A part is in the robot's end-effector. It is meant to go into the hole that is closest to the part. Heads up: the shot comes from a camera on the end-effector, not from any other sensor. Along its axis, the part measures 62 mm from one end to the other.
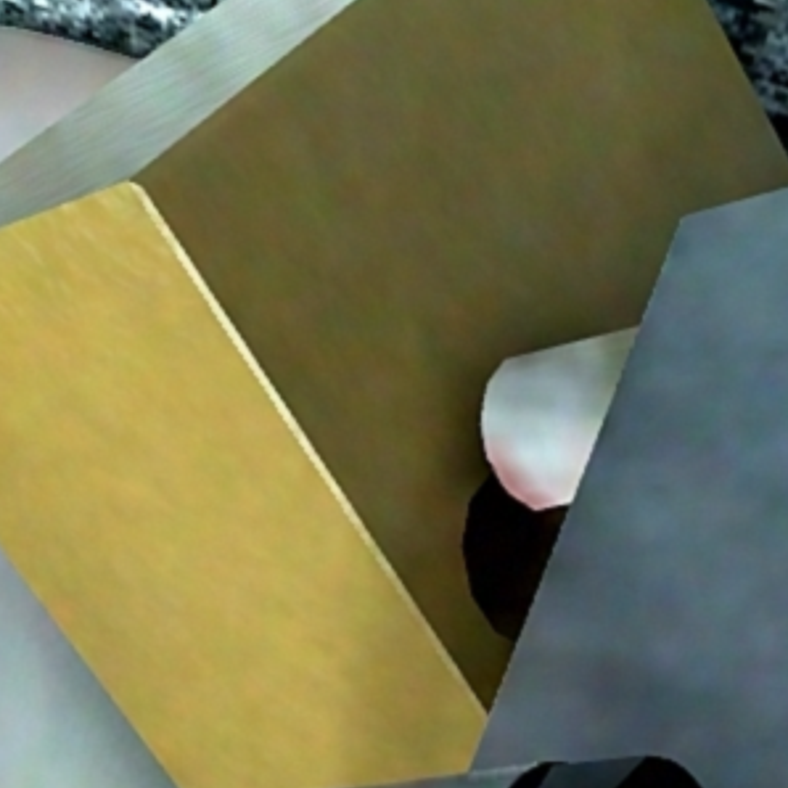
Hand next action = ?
Swing the part's rear end 5° toward the viewer, pivoting on its leading end. Shift the part 9.7 mm toward the bottom of the picture. Then guide it straight in.
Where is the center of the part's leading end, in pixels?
[519, 435]
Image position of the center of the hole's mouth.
[525, 555]
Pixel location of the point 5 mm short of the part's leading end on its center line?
[569, 424]
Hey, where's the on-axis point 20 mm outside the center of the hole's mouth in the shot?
[723, 517]
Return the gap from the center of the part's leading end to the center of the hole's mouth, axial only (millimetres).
2.0
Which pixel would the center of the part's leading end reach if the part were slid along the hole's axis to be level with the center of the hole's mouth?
[500, 439]
